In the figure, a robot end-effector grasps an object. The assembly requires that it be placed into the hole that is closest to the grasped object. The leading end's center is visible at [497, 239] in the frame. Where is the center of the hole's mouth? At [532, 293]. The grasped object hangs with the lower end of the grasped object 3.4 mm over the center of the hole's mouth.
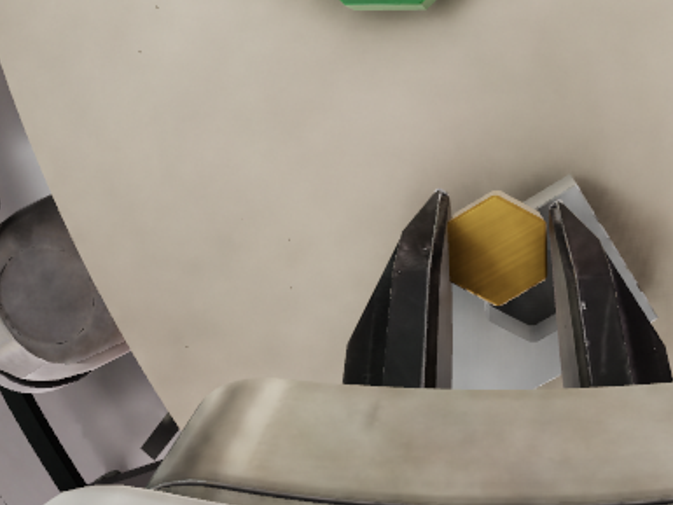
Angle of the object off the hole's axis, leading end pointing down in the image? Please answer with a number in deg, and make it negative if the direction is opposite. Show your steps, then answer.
Leading end at [497, 239]
20 mm back along its center line: [496, 251]
If it were straight, that would be at [495, 261]
The difference has a component of 9.8 px up in the image
At about 4.88 px/mm, that's 9.8 / 4.88 = 2.0 mm
Its tail end leans asin(2.0 / 20) = 6° that way, so its leading end points down in the image
Answer: +6
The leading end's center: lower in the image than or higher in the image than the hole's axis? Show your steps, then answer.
Leading end at [497, 239], hole at [532, 293]
Gap along the axis ≈ 3.4 mm
Pushed straight in, it lands at [497, 235]
Its miss has a component of 57.5 px up in the image
Scale that way ≈ 4.12 px/mm
Offset = 57.5 / 4.12 = 14.0 mm
Answer: higher
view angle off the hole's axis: 17°
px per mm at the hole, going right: 4.3
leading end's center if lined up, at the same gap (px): [532, 297]
